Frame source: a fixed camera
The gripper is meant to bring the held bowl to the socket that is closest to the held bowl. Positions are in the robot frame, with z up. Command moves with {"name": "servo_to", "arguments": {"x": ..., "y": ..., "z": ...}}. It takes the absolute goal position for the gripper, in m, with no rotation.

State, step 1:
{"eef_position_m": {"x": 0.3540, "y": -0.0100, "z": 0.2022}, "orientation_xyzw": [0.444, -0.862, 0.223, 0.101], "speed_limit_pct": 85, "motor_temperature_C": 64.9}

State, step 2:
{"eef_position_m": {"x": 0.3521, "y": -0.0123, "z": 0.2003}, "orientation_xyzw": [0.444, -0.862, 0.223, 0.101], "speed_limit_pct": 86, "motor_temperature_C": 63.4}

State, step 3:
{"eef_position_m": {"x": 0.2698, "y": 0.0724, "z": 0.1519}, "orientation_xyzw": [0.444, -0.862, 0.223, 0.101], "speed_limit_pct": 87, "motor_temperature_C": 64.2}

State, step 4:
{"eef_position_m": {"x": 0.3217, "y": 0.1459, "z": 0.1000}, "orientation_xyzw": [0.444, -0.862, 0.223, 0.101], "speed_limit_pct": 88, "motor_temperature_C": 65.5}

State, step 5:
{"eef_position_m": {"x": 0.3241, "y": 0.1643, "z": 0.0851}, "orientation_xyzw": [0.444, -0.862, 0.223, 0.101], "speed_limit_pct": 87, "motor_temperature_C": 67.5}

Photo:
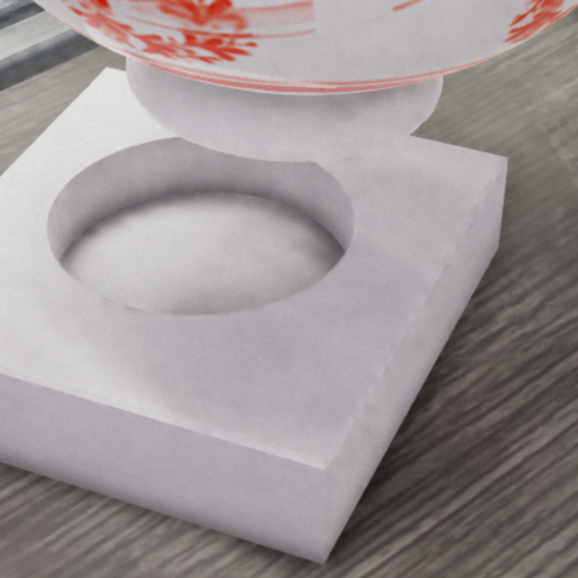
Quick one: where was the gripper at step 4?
{"x": 0.3217, "y": 0.1459, "z": 0.1000}

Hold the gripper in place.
{"name": "servo_to", "arguments": {"x": 0.3241, "y": 0.1643, "z": 0.0851}}

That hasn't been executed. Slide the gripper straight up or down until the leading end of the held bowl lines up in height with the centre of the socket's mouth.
{"name": "servo_to", "arguments": {"x": 0.3241, "y": 0.1643, "z": 0.0542}}
